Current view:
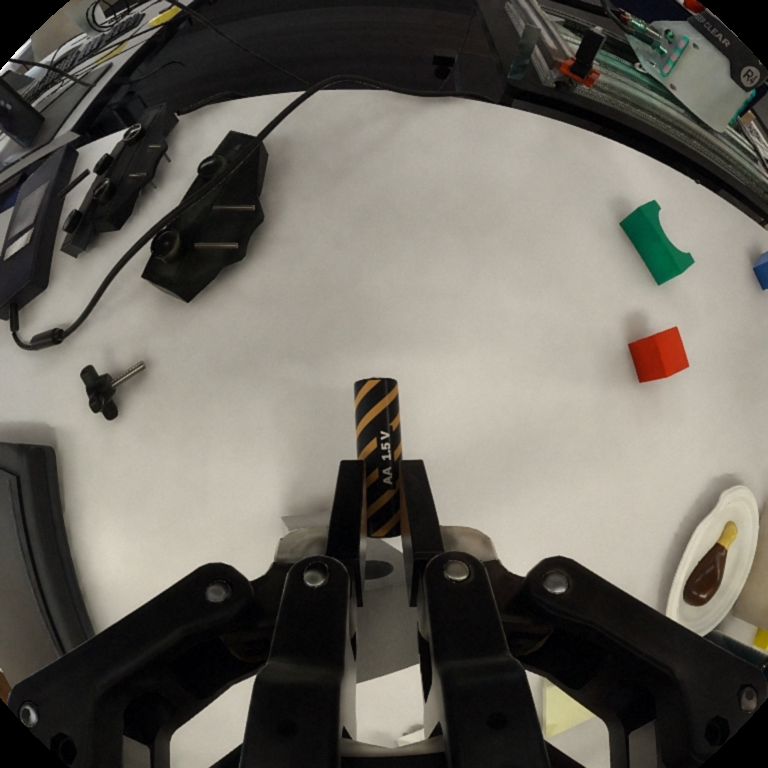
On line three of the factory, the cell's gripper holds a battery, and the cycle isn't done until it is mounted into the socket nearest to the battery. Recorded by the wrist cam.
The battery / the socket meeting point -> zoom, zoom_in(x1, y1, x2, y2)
zoom_in(210, 310, 520, 620)
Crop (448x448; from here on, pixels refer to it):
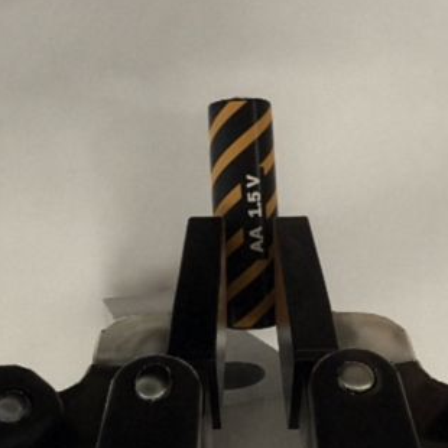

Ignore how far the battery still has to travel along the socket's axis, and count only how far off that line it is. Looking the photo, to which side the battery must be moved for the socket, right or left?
Left

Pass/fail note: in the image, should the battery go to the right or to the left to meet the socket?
To the left

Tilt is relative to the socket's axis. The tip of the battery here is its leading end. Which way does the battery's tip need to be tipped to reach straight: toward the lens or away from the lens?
Away from the lens, by 4°.

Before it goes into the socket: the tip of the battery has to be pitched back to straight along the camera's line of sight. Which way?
Away from the lens

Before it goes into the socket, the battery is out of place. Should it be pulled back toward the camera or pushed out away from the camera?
Pushed out

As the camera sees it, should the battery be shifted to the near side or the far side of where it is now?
the far side

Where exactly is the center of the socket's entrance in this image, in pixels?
(230, 374)

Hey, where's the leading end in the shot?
(251, 323)

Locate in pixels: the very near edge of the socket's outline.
(230, 389)

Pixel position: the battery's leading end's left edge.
(218, 324)

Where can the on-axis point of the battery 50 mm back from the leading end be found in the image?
(238, 98)

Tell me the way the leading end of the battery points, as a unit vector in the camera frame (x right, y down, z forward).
[0.06, 0.98, -0.19]

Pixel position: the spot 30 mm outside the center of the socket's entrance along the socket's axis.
(220, 250)

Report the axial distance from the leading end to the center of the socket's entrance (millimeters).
13.5 mm

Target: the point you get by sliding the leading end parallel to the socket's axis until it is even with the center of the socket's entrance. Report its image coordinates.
(255, 377)

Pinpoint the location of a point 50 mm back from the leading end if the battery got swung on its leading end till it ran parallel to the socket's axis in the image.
(236, 95)

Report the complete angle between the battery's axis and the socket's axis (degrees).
4°
